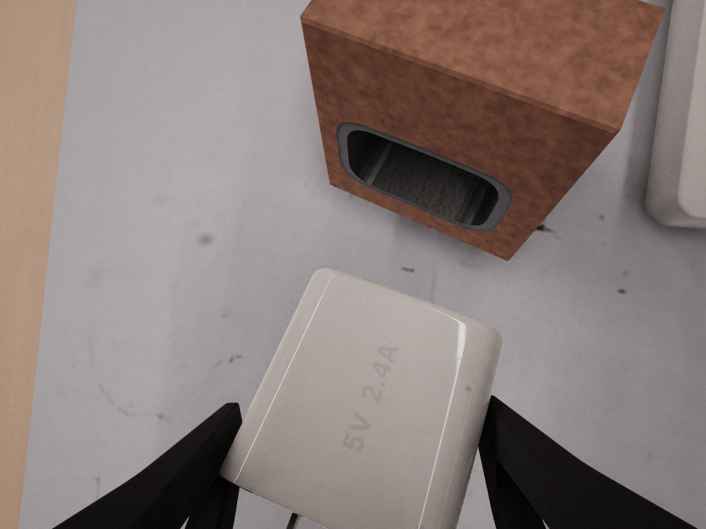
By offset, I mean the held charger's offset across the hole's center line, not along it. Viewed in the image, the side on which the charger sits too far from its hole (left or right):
Right
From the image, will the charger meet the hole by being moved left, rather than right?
Yes
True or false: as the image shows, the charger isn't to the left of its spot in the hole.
True
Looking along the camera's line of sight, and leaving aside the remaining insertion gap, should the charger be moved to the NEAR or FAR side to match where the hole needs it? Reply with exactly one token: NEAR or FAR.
FAR
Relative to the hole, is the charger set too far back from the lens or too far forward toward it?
Too far forward toward the lens, 17.9 mm.
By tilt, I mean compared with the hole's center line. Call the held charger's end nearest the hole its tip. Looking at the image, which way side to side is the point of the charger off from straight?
Left
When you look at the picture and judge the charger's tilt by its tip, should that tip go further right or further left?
The tip should go further right.
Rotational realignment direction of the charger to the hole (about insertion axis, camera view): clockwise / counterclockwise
clockwise
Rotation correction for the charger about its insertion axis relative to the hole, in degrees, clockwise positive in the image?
+2
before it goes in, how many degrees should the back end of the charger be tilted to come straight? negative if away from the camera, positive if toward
-6°
